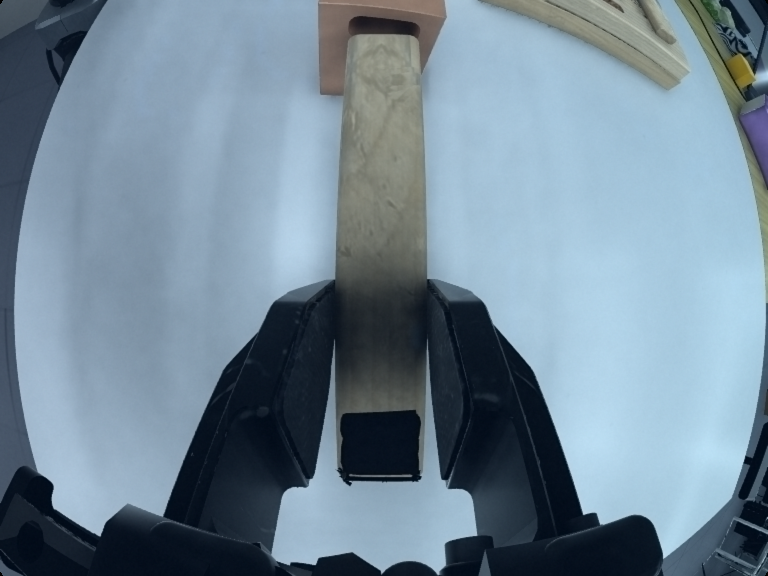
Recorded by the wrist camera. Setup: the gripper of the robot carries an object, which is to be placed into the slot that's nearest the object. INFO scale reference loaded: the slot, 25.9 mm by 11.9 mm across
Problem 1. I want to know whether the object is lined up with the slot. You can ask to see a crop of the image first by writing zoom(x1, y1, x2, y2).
zoom(160, 0, 500, 340)
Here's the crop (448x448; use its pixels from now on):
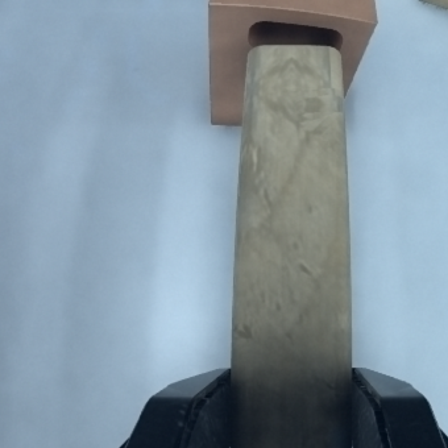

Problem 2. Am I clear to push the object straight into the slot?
No. Turn the object 8° clockwise, as seen from its back end. Then push it straight in.
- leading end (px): (294, 56)
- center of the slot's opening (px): (295, 39)
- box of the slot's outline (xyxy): [247, 21, 342, 57]
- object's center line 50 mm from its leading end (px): (292, 216)
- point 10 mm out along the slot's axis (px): (294, 62)
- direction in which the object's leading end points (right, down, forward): [0.01, -1.00, 0.05]
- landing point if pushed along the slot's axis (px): (295, 38)
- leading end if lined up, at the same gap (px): (294, 57)
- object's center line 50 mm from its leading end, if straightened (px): (288, 216)
